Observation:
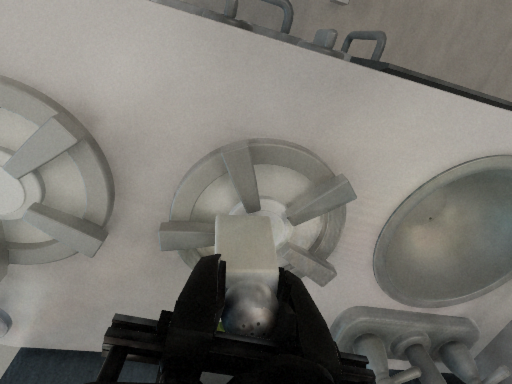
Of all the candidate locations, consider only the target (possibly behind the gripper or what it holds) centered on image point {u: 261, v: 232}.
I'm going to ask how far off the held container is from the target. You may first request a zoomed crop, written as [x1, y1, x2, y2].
[80, 84, 380, 384]
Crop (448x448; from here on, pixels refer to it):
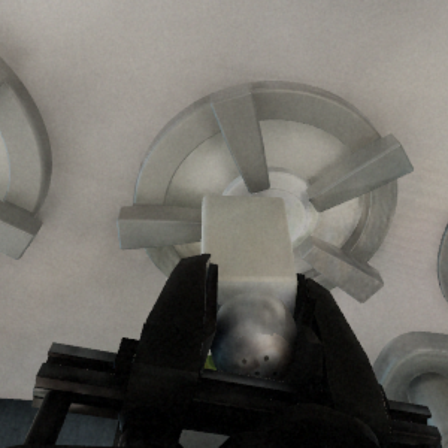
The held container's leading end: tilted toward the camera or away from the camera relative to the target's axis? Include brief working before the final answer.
If it were straight, the held container would be seen about 38° from end-on
It's seen about 29° from end-on
Its rear end leans 38 - 29 = 9° toward the camera, so its leading end points away from the camera
So: Away
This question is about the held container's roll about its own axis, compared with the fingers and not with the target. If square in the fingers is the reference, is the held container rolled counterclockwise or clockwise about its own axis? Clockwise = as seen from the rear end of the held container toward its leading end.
Counterclockwise
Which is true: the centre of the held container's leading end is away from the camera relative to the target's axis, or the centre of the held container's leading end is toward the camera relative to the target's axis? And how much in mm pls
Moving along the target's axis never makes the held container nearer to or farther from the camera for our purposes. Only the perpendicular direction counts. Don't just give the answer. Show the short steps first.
Leading end at (242, 232), target at (270, 221)
Gap along the axis ≈ 18.6 mm
Pushed straight on, it lands at (239, 207)
Its miss has a component of 18.0 px toward the camera
Scale that way ≈ 1.7 px/mm
Offset = 18.0 / 1.7 = 10.6 mm
So: Toward, 10.6 mm
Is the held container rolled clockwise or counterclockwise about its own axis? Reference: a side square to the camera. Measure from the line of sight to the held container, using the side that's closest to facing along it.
Clockwise
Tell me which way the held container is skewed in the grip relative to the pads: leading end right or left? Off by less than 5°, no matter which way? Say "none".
none
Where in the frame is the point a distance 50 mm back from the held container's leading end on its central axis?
(247, 306)
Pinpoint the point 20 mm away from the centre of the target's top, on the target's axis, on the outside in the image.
(275, 248)
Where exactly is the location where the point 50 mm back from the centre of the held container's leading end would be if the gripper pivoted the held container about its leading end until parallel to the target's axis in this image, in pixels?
(250, 324)
